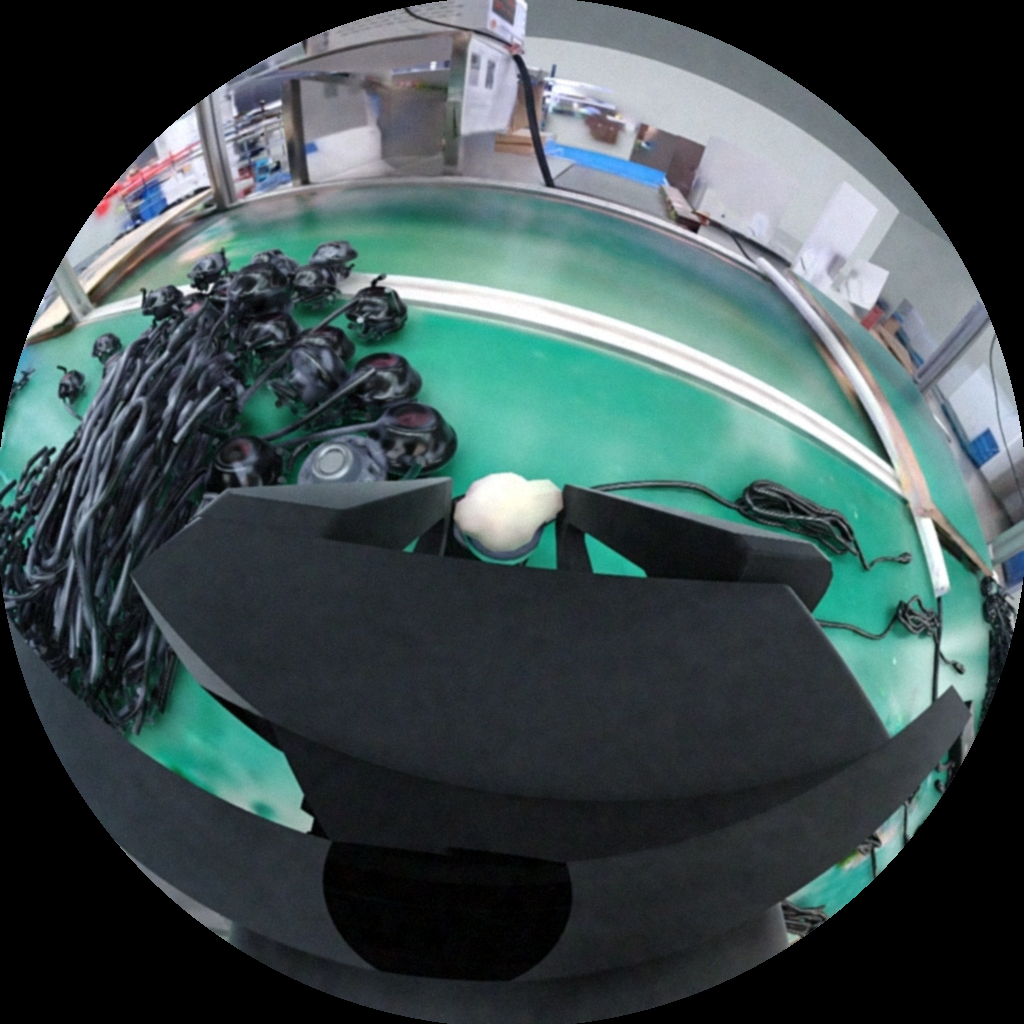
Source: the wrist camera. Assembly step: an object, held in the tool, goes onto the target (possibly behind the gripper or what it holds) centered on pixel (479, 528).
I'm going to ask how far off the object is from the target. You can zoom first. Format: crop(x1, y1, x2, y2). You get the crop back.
crop(420, 460, 580, 620)
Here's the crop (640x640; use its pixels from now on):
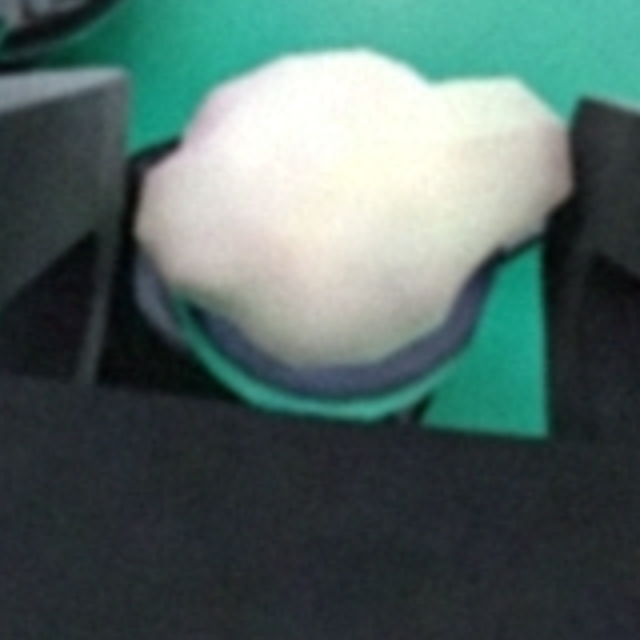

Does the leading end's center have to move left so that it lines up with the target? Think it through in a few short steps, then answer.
Leading end at x=329, y=267, target at x=237, y=272
Gap along the axis ≈ 13.4 mm
Pushed straight on, it lands at x=315, y=328
Its miss has a component of 86.2 px right
Scale that way ≈ 11.51 px/mm
Offset = 86.2 / 11.51 = 7.5 mm
Final answer: yes

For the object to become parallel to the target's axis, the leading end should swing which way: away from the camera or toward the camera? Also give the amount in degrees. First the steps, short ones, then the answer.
Leading end at x=329, y=267
10 mm back along its center line: x=342, y=215
If it were straight, that would be at x=342, y=213
The difference has a component of 2.1 px toward the camera
At about 12.62 px/mm, that's 2.1 / 12.62 = 0.2 mm
Its rear end leans asin(0.2 / 10) = 1° that way, so its leading end points away from the camera
Final answer: toward, 1 degree

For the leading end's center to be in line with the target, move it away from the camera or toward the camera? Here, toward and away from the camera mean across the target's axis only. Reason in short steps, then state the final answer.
Leading end at x=329, y=267, target at x=237, y=272
Gap along the axis ≈ 13.4 mm
Pushed straight on, it lands at x=315, y=328
Its miss has a component of 43.2 px toward the camera
Scale that way ≈ 10.67 px/mm
Offset = 43.2 / 10.67 = 4.0 mm
Final answer: away

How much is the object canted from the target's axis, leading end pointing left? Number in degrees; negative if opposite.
0
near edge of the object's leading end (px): x=308, y=420
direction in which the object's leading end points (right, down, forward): [-0.11, 0.41, 0.90]
